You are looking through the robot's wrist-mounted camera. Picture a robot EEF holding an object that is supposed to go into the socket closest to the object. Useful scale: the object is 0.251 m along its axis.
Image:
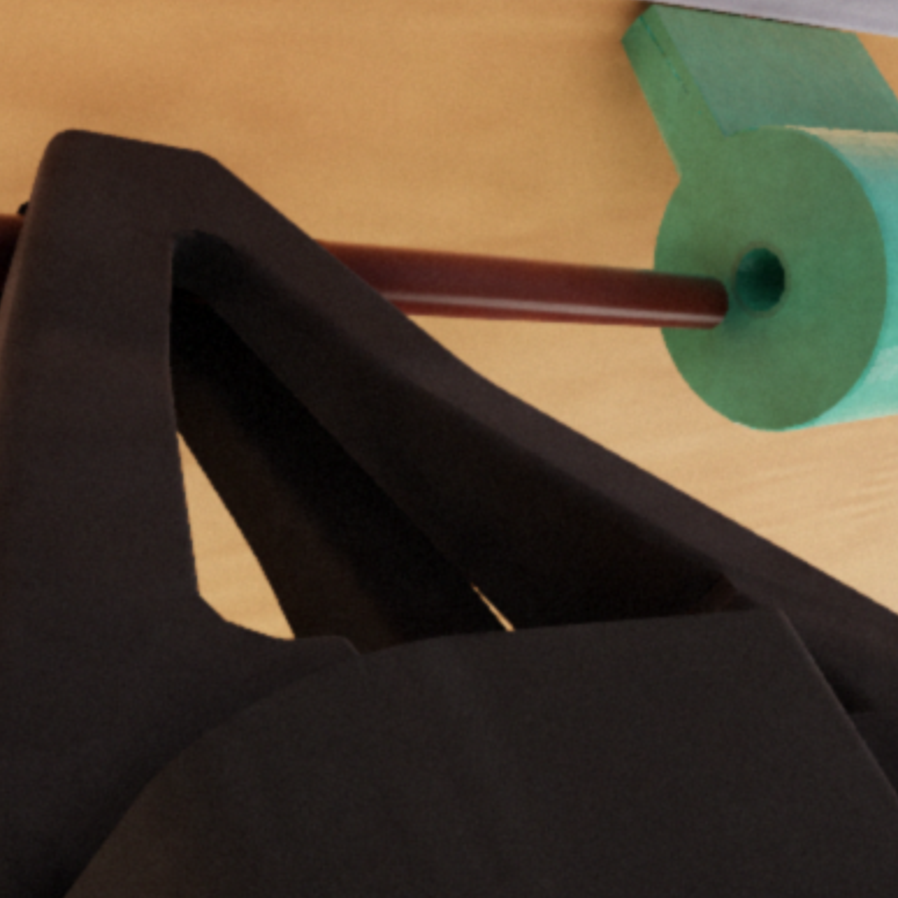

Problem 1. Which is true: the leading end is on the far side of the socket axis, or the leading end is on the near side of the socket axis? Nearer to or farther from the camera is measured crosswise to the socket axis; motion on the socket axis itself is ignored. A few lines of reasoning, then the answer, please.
Leading end at (706, 302), socket at (760, 279)
Gap along the axis ≈ 1.8 mm
Pushed straight in, it lands at (717, 302)
Its miss has a component of 43.9 px to the far side
Scale that way ≈ 6.49 px/mm
Offset = 43.9 / 6.49 = 6.8 mm
So: Far side
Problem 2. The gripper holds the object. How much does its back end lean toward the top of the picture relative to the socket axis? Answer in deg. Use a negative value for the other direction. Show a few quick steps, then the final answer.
Leading end at (706, 302)
30 mm back along its center line: (525, 289)
If it were straight, that would be at (512, 313)
The difference has a component of 23.2 px toward the top of the picture
At about 9.59 px/mm, that's 23.2 / 9.59 = 2.4 mm
Its back end leans asin(2.4 / 30) = 5° that way, so its leading end points toward the bottom of the picture
So: 5
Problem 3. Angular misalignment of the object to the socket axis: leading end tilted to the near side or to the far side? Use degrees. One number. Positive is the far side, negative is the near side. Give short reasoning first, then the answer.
If it were straight, the object would be seen about 42° from end-on
It's seen about 39° from end-on
Its back end leans 42 - 39 = 3° to the near side, so its leading end points to the far side
So: 3
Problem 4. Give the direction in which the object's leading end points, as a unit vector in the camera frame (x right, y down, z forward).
[0.73, 0.03, 0.69]
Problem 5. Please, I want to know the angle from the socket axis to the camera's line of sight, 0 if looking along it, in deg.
40
